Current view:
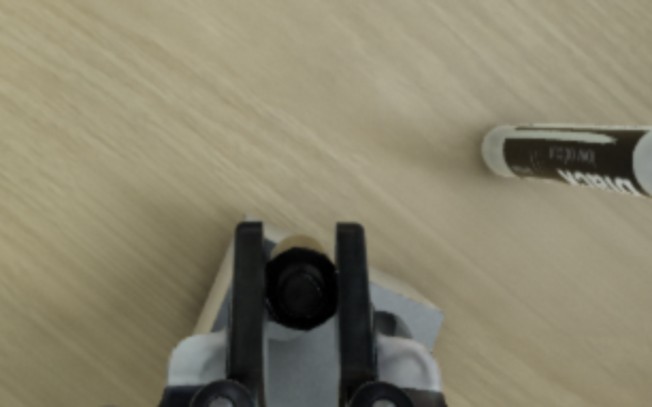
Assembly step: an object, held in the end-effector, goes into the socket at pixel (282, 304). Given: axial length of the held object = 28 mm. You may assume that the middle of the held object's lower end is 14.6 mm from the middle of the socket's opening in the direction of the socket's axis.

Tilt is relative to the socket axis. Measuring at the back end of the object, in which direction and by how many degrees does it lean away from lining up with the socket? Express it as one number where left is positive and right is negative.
+7°
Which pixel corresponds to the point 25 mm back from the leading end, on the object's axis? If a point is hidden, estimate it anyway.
[301, 292]
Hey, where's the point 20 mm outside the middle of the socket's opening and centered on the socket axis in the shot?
[292, 327]
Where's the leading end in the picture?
[299, 266]
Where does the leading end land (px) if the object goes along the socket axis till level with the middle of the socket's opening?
[292, 255]
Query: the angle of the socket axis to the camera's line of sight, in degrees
16°
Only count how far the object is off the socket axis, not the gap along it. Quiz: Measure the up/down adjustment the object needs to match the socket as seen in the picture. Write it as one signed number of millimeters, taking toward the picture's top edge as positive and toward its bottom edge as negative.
-13.4 mm
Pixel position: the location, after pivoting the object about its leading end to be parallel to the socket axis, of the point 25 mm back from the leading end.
[316, 290]
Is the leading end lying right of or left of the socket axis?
right
